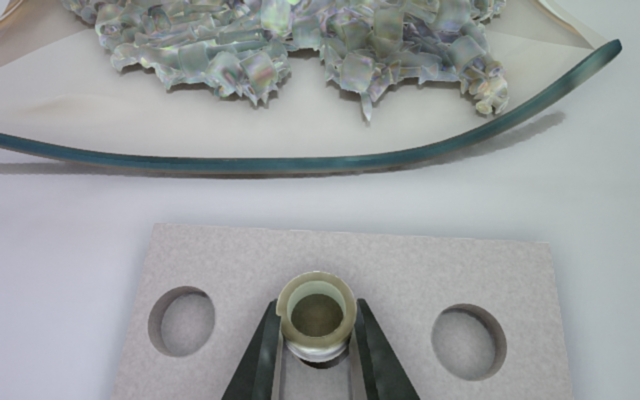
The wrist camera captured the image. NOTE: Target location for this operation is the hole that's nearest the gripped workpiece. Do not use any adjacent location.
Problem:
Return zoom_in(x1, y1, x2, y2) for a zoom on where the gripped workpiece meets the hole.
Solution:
zoom_in(260, 250, 390, 380)
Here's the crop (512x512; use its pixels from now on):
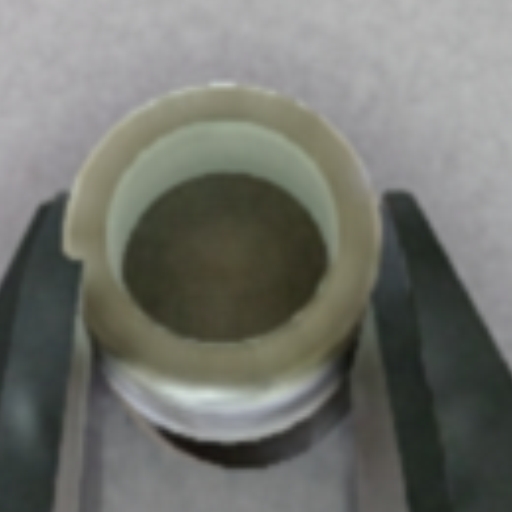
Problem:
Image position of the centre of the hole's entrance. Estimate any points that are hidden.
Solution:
x=238, y=316
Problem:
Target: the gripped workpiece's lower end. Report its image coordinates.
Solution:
x=228, y=305
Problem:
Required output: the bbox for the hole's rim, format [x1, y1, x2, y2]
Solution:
[98, 175, 378, 468]
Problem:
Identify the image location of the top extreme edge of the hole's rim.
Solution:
x=237, y=173
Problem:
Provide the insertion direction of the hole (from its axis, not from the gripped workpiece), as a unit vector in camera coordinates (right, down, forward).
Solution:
[0.07, 0.39, 0.92]
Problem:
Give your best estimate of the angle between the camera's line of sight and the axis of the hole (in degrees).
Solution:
6 degrees
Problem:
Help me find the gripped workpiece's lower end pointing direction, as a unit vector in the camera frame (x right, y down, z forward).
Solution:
[0.02, 0.57, 0.82]
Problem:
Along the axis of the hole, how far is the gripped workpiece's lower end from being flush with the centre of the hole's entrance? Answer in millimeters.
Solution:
Unclear when looking along the axis: probably 0 to 6 mm. A look from the side would settle it.
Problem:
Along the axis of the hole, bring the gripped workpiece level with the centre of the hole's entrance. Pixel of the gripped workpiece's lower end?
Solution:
x=233, y=312
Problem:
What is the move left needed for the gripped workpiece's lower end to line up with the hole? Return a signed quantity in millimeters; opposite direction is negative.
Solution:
-0.2
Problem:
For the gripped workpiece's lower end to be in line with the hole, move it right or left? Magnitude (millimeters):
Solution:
Right, 0.2 mm
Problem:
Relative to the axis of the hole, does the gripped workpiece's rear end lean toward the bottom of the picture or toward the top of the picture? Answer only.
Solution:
Up
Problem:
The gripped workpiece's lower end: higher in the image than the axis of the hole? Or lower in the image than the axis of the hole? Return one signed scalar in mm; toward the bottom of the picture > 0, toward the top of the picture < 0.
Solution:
-0.2
